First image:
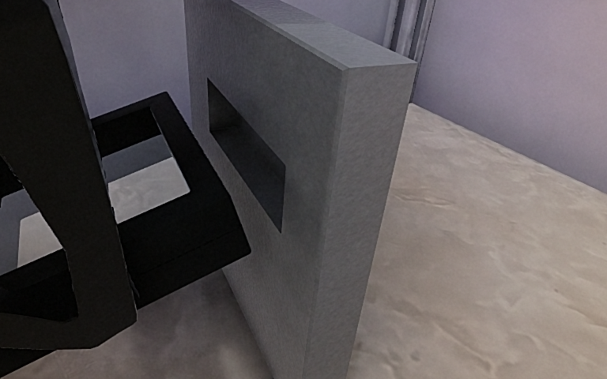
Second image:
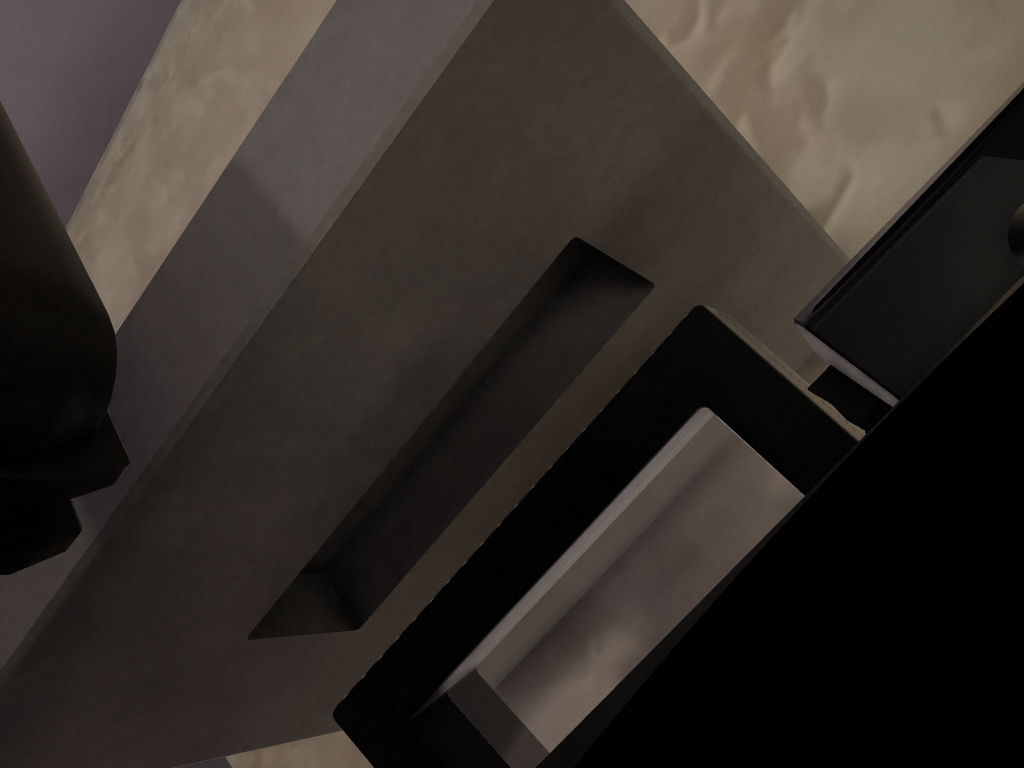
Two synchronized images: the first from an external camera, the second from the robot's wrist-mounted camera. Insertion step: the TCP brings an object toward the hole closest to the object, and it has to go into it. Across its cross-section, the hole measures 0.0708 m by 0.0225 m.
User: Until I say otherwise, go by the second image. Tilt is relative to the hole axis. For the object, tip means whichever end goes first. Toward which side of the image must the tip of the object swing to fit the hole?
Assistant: Right

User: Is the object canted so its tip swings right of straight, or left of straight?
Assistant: Left

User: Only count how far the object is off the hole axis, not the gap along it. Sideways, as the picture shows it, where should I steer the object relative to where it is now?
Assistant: Further left

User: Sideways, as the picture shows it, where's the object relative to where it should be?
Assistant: Too far right

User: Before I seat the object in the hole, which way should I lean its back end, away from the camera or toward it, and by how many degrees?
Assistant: Toward the camera, by 15 degrees.

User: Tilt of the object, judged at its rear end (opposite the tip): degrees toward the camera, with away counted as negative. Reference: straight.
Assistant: -15°

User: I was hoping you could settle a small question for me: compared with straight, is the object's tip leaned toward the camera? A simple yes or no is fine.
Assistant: Yes
